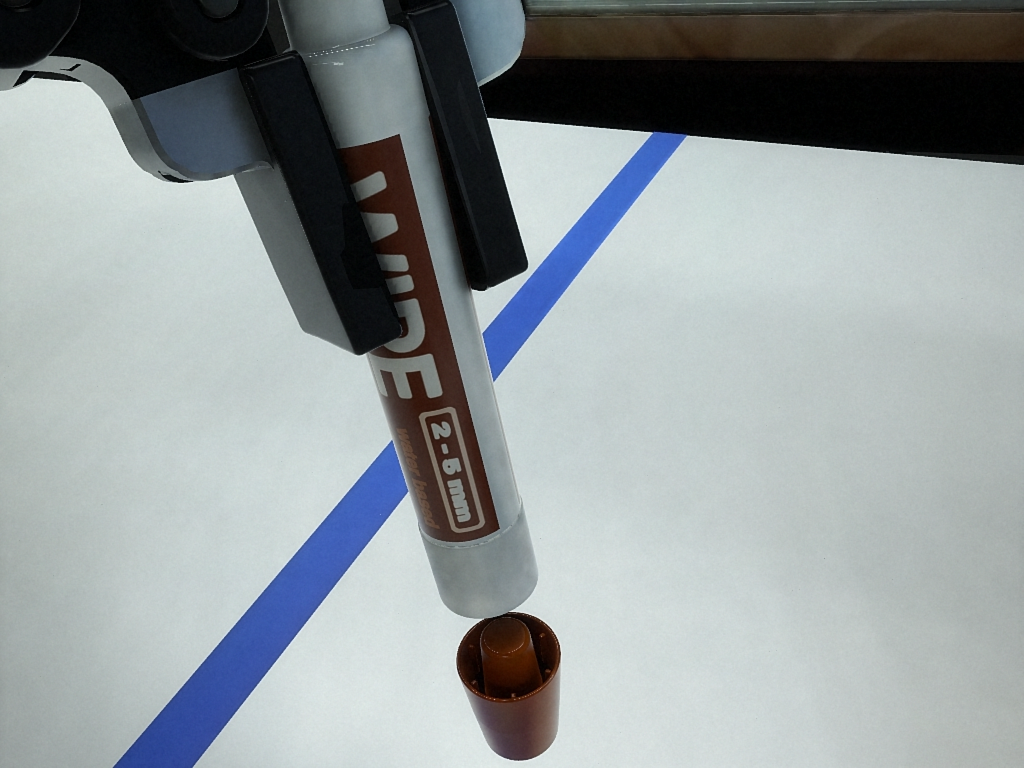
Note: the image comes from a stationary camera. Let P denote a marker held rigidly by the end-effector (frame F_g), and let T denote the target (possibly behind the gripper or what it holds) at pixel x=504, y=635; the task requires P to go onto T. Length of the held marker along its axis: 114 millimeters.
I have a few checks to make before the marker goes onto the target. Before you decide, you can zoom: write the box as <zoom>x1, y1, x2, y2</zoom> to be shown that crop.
<zoom>330, 390, 650, 710</zoom>
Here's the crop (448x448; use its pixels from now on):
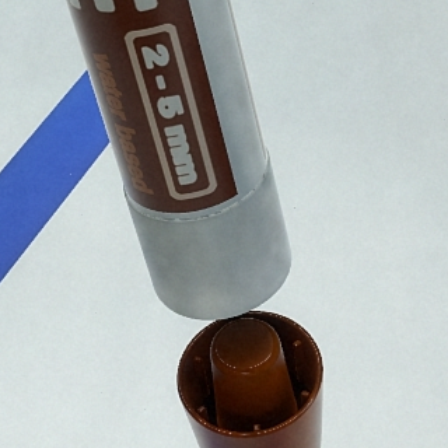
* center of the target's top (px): x=244, y=344
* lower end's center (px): x=222, y=268
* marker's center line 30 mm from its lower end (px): x=170, y=75
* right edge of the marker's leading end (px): x=291, y=250
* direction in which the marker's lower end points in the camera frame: [0.19, 0.84, 0.51]
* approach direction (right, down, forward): [0.11, 0.78, 0.62]
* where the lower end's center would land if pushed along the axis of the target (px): x=228, y=297
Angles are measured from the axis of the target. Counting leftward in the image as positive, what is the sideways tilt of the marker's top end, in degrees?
3.5°
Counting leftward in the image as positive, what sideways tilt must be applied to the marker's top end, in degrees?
-3.5°
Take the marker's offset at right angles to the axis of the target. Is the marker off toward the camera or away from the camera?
away from the camera
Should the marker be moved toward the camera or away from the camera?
toward the camera
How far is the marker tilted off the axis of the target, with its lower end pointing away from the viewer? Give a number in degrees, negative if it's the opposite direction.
-7.5
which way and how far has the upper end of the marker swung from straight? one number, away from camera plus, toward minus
+7.5°
